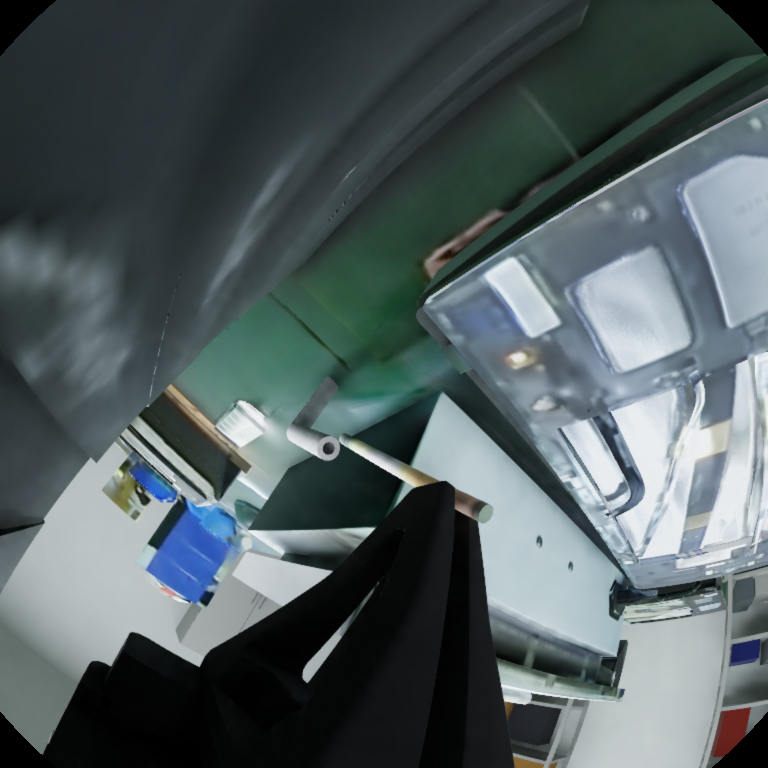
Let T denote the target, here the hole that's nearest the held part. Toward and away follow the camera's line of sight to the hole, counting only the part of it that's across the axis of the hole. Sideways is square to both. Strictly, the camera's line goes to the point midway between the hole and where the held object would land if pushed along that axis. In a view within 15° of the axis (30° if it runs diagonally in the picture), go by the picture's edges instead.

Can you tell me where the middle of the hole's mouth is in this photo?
(328, 448)
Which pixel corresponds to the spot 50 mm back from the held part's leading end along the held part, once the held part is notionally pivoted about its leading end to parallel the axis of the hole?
(413, 462)
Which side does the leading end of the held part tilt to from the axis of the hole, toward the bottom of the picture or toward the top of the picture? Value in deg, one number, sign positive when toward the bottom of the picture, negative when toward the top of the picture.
-4
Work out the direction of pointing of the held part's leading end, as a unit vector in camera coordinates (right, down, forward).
[-0.48, -0.07, 0.88]
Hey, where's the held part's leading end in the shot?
(344, 438)
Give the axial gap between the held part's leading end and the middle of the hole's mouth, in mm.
3.4 mm
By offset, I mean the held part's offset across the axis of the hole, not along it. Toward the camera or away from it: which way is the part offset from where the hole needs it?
Away
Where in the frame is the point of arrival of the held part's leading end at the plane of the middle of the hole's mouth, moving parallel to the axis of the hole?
(340, 437)
